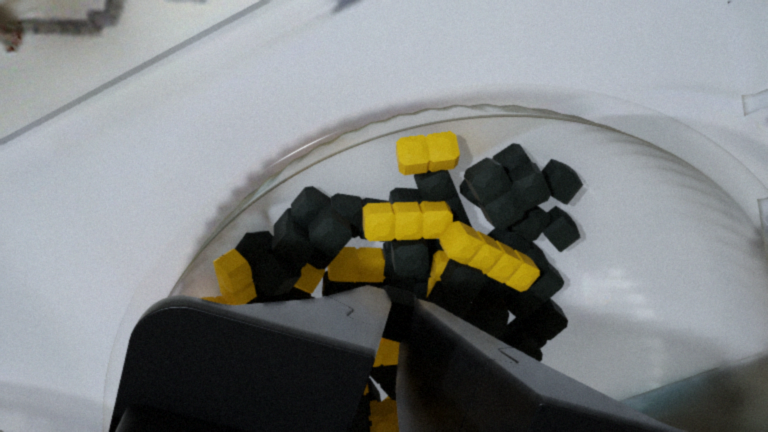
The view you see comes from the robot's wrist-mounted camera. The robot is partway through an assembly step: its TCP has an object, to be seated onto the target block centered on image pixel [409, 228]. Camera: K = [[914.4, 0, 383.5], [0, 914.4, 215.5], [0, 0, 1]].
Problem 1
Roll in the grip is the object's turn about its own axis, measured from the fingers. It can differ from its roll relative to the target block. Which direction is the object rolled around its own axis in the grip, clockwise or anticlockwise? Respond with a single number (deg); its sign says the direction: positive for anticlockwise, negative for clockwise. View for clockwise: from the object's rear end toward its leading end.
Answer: -0.7
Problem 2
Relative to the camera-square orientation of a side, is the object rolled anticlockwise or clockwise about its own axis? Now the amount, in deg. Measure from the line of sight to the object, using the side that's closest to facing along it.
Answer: clockwise, 16.7 degrees
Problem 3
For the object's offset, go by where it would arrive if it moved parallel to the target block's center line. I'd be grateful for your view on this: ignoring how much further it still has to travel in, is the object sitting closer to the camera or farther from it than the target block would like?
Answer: closer
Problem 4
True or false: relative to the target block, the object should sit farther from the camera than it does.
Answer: True
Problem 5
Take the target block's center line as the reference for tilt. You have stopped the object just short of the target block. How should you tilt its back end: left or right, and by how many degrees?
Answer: Right, 6.2°
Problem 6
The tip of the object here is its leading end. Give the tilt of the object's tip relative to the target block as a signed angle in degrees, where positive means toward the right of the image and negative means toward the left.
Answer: +6.2°
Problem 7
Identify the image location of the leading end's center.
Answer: [393, 306]
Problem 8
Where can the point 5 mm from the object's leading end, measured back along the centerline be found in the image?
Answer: [393, 317]
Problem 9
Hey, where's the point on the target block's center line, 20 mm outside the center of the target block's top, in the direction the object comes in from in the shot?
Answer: [421, 269]
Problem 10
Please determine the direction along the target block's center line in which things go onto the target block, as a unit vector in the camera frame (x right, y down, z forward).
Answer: [-0.11, -0.45, 0.89]
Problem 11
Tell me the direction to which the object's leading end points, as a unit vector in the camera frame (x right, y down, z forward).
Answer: [0.02, -0.37, 0.93]
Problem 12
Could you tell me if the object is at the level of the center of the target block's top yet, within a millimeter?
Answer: no
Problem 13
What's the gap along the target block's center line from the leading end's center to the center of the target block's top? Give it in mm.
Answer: 34.6 mm
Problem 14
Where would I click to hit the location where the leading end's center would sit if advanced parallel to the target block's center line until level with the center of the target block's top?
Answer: [376, 228]
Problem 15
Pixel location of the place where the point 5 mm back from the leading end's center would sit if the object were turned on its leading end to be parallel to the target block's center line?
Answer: [397, 319]
